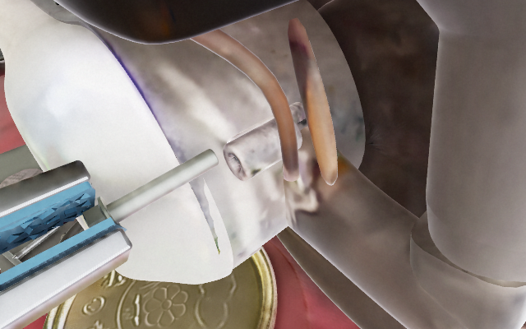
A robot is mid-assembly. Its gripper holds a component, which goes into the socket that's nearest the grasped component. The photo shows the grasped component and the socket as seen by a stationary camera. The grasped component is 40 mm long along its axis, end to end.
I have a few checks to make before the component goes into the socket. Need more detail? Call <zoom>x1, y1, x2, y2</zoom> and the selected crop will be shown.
<zoom>80, 70, 250, 240</zoom>
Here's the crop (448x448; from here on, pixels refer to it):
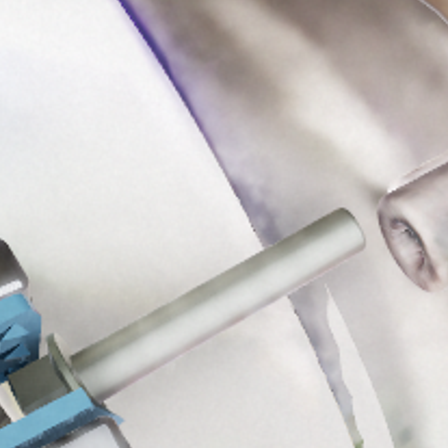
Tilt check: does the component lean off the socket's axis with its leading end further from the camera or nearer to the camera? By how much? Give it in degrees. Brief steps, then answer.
If it were straight, the component would be seen about 71° from end-on
It's seen about 76° from end-on
Its tail end leans 76 - 71 = 5° further from the camera, so its leading end points nearer to the camera
=> nearer, 5°
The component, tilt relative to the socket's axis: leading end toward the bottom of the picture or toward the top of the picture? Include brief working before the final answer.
Leading end at x=355, y=226
30 mm back along its center line: x=120, y=359
If it were straight, that would be at x=114, y=351
The difference has a component of 9.1 px toward the bottom of the picture
At about 9.39 px/mm, that's 9.1 / 9.39 = 1.0 mm
Its tail end leans asin(1.0 / 30) = 2° that way, so its leading end points toward the top of the picture
=> up
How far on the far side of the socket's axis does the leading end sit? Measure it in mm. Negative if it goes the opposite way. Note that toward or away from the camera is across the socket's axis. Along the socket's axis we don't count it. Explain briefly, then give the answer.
Leading end at x=355, y=226, socket at x=408, y=246
Gap along the axis ≈ 7.1 mm
Pushed straight in, it lands at x=403, y=201
Its miss has a component of 17.3 px nearer to the camera
Scale that way ≈ 2.95 px/mm
Offset = 17.3 / 2.95 = 5.9 mm
=> -5.9
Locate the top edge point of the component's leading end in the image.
x=343, y=205
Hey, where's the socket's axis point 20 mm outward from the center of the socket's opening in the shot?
x=272, y=320
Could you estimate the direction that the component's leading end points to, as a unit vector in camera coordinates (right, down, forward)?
[0.80, -0.49, 0.35]
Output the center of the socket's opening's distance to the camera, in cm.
11.0 cm
